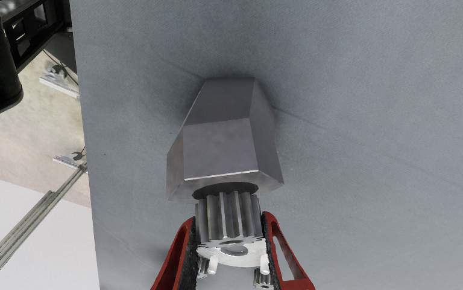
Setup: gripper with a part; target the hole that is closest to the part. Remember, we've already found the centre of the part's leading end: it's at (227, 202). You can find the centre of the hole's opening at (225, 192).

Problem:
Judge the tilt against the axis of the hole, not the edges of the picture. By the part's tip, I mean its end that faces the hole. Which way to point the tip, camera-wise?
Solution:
Toward the camera.
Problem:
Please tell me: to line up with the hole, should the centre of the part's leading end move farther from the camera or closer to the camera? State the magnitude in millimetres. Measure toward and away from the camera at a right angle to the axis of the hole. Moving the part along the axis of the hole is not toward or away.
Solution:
Hard to tell from this view: probably between 11.0 mm closer and 0.0 mm. I'd look again from closer, or from another side.
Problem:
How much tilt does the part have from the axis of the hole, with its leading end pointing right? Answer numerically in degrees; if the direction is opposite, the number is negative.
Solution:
0
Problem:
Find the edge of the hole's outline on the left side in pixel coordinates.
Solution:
(192, 196)
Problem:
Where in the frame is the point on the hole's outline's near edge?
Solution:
(224, 182)
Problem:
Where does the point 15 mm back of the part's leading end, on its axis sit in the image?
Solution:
(229, 225)
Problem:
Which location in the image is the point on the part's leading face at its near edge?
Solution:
(226, 191)
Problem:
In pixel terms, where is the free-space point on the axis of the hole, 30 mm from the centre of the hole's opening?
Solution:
(230, 242)
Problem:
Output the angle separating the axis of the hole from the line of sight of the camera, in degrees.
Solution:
75
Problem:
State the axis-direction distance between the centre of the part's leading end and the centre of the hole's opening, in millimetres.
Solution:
4.5
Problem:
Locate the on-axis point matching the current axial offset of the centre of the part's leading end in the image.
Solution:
(226, 199)
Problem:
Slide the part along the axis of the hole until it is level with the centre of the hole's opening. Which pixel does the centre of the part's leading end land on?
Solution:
(226, 195)
